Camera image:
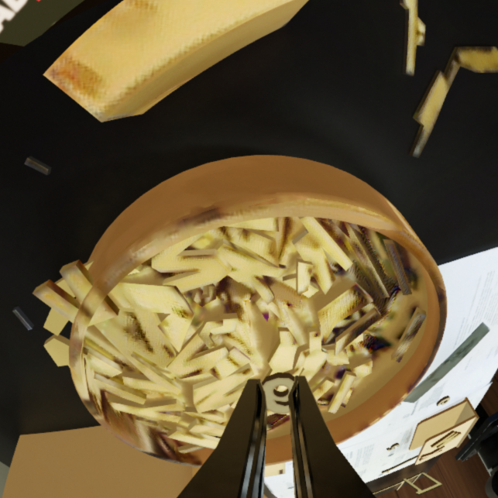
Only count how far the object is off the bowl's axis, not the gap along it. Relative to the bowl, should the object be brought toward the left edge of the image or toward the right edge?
It should be brought toward the left edge.
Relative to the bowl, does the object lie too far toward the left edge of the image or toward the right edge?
It lies too far toward the right edge.
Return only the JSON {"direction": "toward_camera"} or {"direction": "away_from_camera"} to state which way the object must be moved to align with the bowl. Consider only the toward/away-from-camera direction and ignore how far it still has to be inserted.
{"direction": "away_from_camera"}
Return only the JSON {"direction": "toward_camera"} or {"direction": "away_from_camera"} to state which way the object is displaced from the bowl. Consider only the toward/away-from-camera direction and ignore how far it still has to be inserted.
{"direction": "toward_camera"}
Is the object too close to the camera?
Yes.
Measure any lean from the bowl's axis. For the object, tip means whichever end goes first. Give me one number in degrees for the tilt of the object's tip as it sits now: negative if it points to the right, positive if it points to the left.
-10.1°
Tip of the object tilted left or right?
Right
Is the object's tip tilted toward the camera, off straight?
No.
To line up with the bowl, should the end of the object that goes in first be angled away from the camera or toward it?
toward
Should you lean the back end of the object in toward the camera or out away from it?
away
